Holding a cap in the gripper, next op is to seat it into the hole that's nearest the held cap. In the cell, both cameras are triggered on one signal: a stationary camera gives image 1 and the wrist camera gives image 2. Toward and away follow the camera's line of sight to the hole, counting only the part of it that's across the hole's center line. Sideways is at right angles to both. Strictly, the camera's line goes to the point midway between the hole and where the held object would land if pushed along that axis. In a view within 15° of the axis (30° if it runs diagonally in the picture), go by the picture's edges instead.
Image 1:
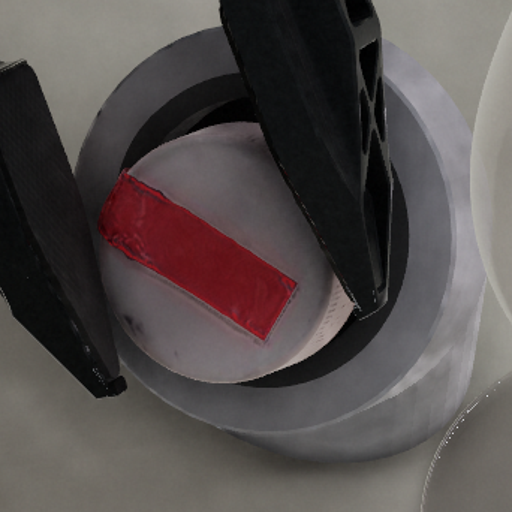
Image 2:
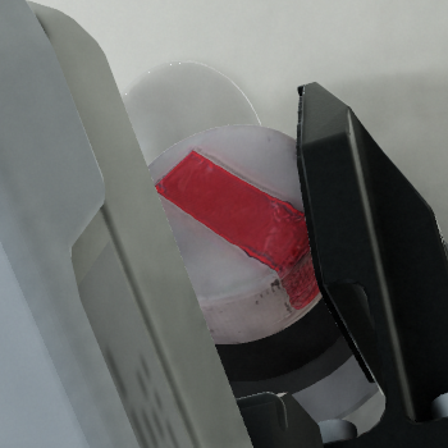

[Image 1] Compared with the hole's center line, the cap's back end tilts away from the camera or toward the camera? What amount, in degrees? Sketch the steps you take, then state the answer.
If it were straight, the cap would be seen about 22° from end-on
It's seen about 22° from end-on
Its back end leans 22 - 22 = 0°
=> 0°
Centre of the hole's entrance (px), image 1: [257, 229]
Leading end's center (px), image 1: [246, 246]
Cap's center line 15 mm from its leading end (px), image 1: [211, 260]
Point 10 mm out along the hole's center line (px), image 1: [234, 237]
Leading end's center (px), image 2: [240, 249]
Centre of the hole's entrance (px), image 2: [254, 278]
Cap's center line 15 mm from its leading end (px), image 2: [216, 202]
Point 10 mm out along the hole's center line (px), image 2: [240, 251]
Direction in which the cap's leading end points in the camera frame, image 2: [0.31, 0.63, 0.71]
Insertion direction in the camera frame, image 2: [0.30, 0.62, 0.72]
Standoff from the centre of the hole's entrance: 7.7 mm
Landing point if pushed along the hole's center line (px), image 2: [251, 270]
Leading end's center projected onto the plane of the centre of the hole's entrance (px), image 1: [264, 241]
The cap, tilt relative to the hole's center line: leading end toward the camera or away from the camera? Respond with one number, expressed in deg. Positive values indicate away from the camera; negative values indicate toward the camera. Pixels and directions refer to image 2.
-1
